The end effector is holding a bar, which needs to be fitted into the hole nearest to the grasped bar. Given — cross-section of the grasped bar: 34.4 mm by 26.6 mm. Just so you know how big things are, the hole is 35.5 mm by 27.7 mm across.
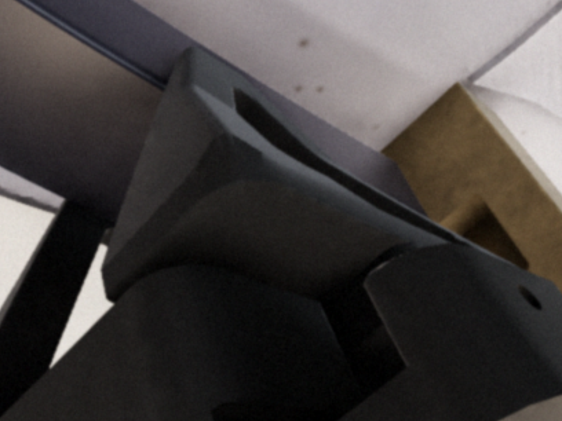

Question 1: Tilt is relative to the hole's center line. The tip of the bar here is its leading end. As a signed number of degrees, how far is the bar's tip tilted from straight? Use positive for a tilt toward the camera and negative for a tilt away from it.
+6°
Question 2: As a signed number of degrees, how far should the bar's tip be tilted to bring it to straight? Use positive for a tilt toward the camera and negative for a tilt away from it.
-6°
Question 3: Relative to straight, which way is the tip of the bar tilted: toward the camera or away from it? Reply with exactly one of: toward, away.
toward
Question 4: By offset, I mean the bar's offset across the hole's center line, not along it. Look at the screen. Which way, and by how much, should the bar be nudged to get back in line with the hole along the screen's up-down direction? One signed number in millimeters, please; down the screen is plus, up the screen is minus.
+1 mm
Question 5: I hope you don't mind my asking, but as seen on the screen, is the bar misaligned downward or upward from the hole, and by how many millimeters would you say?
Upward, 1 mm
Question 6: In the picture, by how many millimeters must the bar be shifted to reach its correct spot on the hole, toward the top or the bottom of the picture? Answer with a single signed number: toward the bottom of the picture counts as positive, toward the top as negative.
+1 mm
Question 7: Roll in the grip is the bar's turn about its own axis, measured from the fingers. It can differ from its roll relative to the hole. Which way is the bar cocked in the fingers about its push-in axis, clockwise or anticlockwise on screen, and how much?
clockwise, 2°
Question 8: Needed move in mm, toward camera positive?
19 mm
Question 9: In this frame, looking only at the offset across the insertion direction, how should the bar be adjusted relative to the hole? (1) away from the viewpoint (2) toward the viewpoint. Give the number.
2
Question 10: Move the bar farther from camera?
No
